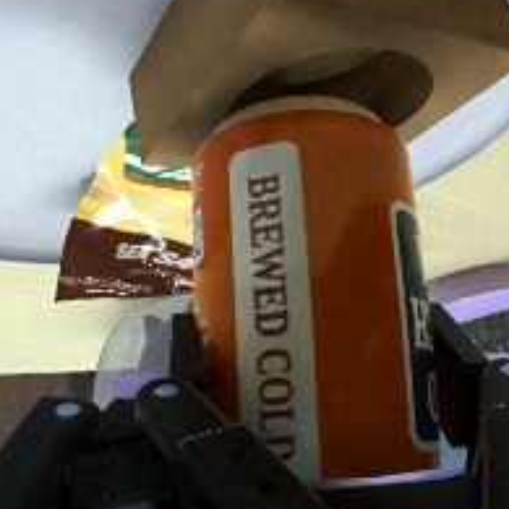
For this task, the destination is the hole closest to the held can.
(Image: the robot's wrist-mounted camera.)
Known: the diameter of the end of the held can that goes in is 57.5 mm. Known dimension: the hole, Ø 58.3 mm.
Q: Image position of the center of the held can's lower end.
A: (297, 138)
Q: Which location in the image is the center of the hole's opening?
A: (330, 108)
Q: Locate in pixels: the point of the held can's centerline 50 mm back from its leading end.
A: (312, 321)
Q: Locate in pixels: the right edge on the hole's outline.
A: (433, 85)
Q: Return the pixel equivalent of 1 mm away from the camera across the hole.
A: 1.6
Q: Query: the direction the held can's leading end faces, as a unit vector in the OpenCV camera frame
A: [-0.03, -0.97, 0.24]
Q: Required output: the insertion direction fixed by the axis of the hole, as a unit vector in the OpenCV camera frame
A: [-0.16, -0.96, 0.22]
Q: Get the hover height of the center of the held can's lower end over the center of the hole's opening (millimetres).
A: 6.2 mm
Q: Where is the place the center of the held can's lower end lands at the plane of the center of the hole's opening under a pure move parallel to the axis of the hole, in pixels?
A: (292, 118)
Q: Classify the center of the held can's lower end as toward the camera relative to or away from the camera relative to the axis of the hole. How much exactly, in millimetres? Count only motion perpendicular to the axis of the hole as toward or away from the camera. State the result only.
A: away, 0.2 mm
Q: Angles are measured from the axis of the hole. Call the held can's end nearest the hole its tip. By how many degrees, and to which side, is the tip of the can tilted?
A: 7.1° to the right
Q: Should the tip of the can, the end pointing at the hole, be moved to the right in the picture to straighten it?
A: No
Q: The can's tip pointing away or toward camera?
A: away
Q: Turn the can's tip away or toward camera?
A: toward
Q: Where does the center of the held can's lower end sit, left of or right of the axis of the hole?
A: left
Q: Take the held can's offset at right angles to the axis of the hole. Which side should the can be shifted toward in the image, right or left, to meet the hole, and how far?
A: Right, 10.7 mm
